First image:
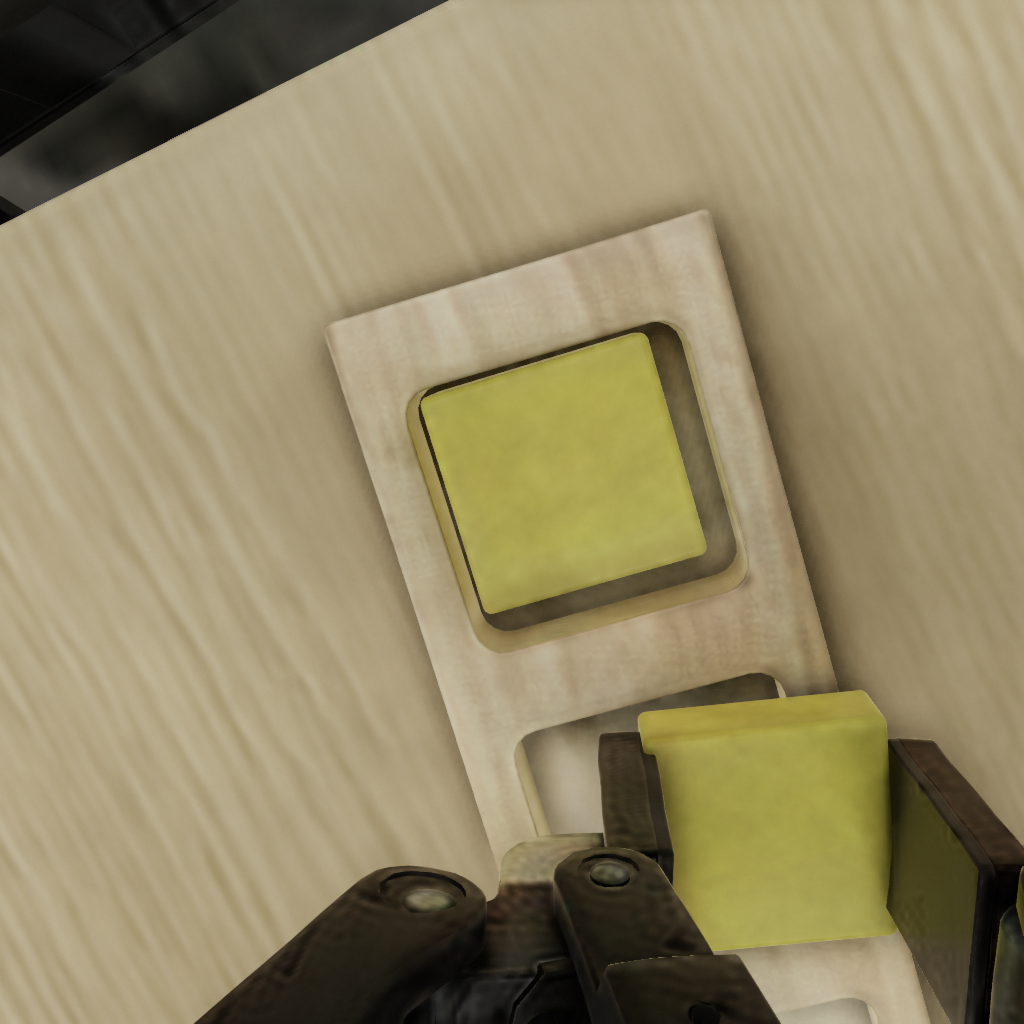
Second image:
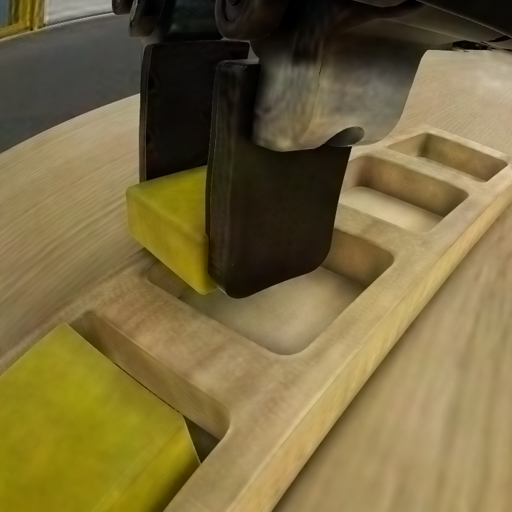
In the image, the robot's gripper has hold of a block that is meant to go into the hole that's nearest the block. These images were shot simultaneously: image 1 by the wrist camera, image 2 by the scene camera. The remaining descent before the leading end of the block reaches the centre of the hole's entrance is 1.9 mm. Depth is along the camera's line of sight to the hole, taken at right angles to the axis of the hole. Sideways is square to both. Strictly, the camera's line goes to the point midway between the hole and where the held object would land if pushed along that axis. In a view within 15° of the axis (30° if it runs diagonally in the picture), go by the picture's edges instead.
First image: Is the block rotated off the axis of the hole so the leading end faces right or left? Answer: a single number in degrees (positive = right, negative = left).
-1
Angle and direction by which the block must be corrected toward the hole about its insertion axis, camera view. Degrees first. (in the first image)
10° counterclockwise
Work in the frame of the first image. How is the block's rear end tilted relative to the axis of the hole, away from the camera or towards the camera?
Away
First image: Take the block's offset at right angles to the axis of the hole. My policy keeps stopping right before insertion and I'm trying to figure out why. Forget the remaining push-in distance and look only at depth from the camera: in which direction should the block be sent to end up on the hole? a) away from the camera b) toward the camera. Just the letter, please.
a
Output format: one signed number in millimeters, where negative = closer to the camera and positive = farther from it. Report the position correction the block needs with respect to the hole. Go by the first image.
1.4
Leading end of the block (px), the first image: [758, 803]
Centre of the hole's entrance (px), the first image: [678, 828]
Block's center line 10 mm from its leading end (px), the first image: [772, 838]
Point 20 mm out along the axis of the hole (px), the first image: [691, 893]
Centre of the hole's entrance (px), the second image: [271, 260]
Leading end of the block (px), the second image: [225, 236]
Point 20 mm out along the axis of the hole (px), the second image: [276, 165]
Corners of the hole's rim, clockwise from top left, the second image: [136, 273], [263, 199], [402, 256], [291, 362]
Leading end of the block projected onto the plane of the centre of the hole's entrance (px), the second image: [225, 244]
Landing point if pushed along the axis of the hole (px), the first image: [756, 798]
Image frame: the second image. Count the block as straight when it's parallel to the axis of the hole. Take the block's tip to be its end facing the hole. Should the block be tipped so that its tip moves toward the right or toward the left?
Its tip should move toward the right.
